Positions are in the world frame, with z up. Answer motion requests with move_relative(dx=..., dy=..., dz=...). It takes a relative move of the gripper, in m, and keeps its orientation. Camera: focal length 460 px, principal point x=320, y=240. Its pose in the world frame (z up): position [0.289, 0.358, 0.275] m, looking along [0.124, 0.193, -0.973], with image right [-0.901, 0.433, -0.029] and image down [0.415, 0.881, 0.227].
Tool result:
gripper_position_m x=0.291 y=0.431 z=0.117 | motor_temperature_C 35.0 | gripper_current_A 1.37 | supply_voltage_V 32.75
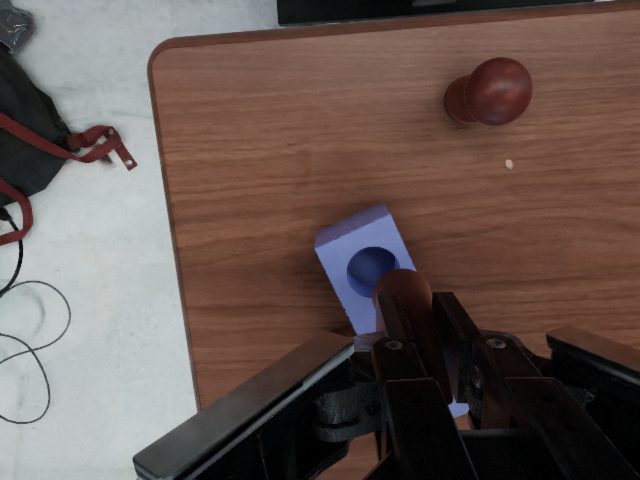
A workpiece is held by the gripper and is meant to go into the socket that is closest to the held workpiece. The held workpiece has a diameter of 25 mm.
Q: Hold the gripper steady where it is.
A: move_relative(dx=0.000, dy=0.000, dz=0.000)
